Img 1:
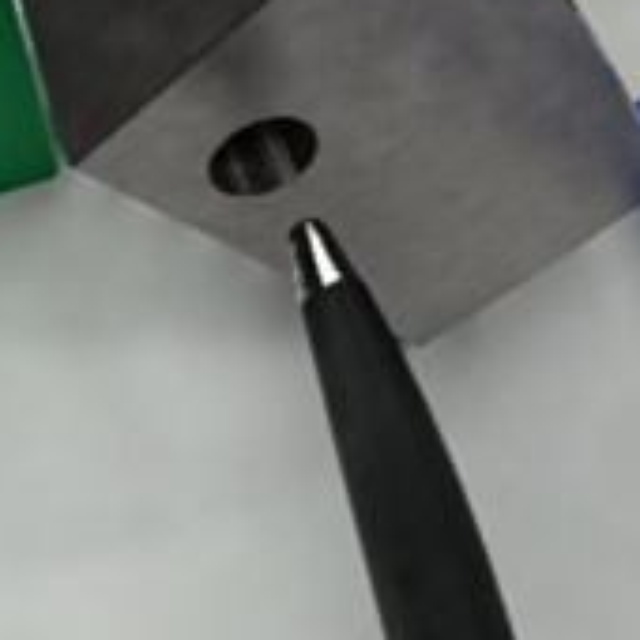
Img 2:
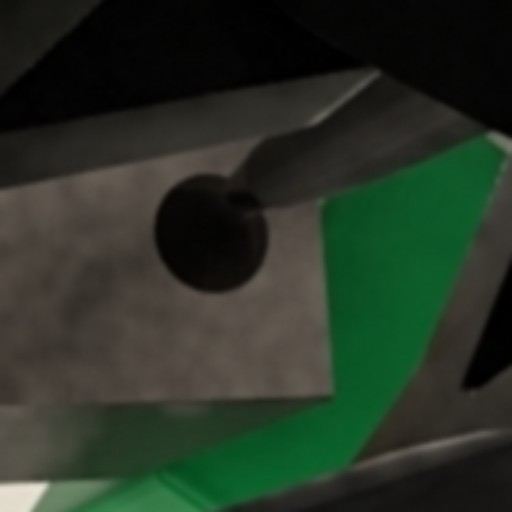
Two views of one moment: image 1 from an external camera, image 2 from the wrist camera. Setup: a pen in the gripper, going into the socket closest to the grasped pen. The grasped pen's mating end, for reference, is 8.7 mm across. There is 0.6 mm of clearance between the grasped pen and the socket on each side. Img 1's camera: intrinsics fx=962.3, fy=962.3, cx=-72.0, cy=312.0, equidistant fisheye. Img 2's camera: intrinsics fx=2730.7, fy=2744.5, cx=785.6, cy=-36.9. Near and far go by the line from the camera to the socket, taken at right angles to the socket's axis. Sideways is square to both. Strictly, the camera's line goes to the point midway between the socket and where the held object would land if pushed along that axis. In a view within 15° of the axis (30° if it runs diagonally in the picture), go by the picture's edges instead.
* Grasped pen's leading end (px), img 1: [305, 227]
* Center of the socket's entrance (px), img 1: [264, 158]
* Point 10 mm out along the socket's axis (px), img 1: [304, 254]
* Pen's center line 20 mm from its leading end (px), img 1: [389, 450]
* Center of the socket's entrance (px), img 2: [211, 233]
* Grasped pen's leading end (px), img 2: [241, 192]
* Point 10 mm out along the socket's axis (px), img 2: [262, 205]
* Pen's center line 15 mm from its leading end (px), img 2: [322, 149]
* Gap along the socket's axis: 6.8 mm
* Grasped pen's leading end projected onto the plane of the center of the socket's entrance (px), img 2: [207, 211]
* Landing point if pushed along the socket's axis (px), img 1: [277, 164]
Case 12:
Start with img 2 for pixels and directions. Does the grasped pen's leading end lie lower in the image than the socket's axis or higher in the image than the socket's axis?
Higher
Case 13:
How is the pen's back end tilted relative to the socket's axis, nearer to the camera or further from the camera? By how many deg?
1° nearer
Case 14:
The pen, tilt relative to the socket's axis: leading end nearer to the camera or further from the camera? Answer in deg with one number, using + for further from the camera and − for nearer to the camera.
1
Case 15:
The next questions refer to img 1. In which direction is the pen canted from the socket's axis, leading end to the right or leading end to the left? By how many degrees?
0°
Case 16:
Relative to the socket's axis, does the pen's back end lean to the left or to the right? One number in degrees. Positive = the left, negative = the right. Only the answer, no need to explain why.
0
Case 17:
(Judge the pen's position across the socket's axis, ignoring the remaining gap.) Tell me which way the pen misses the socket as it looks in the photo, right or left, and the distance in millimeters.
Right, 0.9 millimeters
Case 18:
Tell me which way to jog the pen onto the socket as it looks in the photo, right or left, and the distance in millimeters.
Left, 0.9 millimeters
